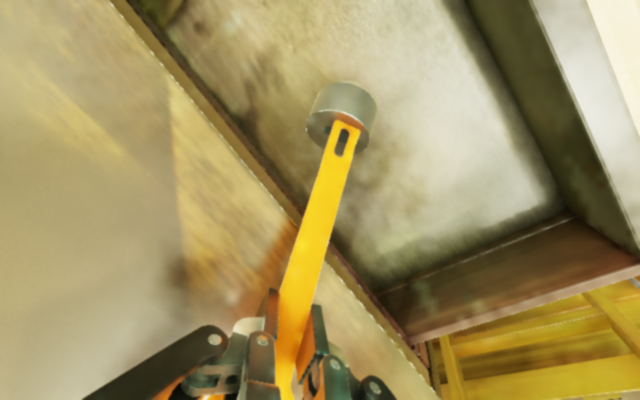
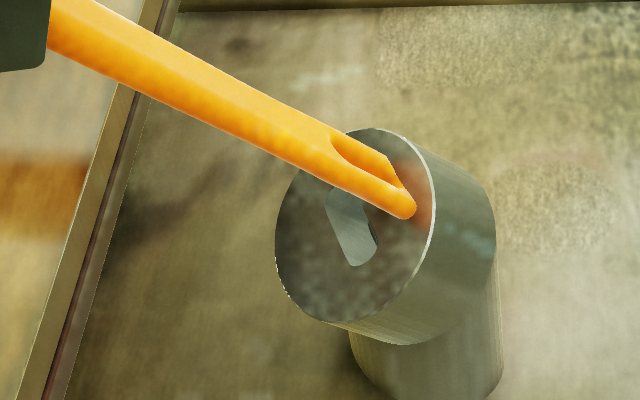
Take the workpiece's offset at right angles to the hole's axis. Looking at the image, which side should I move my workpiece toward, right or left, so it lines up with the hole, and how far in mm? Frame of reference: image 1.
Left, 5.8 mm
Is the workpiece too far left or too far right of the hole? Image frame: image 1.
right
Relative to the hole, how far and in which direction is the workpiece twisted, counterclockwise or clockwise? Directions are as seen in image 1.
It's twisted 5.5° counterclockwise.
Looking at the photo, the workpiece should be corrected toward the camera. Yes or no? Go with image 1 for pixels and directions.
No
